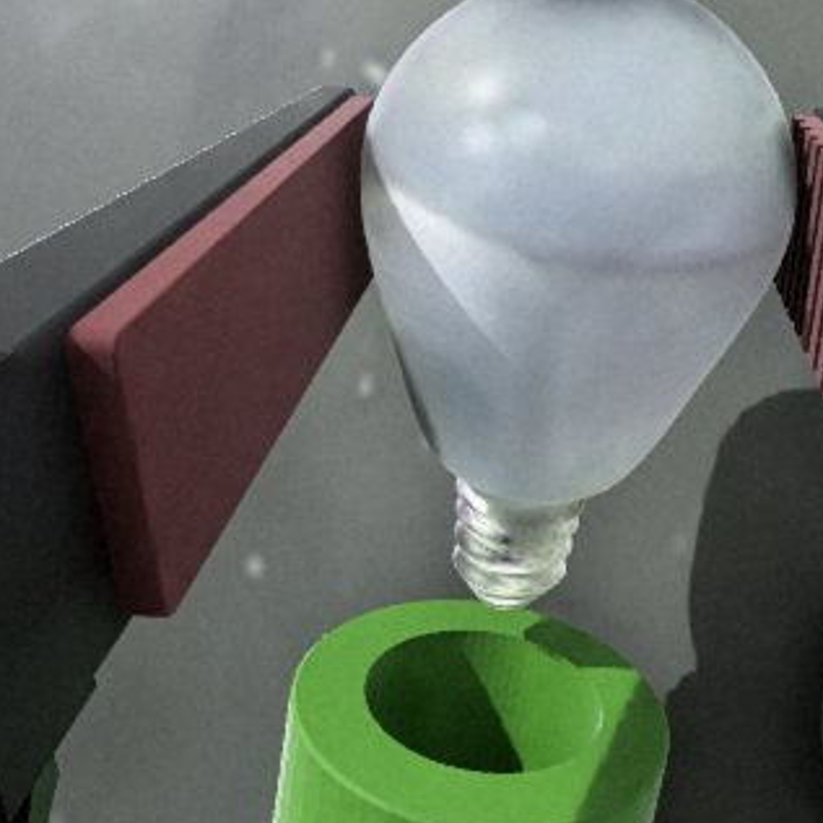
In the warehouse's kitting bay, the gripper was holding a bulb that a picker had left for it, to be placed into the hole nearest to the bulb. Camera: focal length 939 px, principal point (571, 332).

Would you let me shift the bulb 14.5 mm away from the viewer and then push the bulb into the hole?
Not yet. That move goes the wrong way. Swing the bulb's back end 7.7° away from the viewer, pivoting on its leading end. Shift the bulb 14.5 mm toward the viewer. Then push it straight in.
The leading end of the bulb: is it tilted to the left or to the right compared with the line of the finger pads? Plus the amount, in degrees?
Left, 7.7°
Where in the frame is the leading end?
(502, 599)
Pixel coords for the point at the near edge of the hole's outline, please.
(471, 772)
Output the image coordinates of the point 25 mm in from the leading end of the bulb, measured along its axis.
(528, 448)
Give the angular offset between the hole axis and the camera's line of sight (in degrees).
56.9°
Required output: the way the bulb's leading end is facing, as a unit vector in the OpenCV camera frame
[-0.17, 0.93, 0.33]
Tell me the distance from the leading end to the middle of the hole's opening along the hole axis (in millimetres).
6.1 mm
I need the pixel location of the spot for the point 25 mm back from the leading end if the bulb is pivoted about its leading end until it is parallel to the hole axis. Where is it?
(531, 439)
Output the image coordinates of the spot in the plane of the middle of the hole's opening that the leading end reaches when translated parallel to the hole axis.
(495, 637)
